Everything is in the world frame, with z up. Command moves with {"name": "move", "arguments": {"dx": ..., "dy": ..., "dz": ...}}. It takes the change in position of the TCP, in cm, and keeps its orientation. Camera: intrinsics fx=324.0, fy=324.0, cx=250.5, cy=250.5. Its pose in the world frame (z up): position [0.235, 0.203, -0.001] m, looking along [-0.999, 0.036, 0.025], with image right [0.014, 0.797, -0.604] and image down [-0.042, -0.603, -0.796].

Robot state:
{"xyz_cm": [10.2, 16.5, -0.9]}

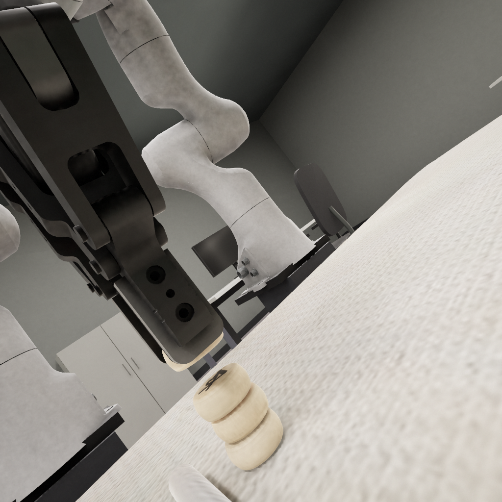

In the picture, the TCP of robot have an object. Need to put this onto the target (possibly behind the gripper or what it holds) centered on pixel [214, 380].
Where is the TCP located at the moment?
[10.2, 16.5, -0.9]
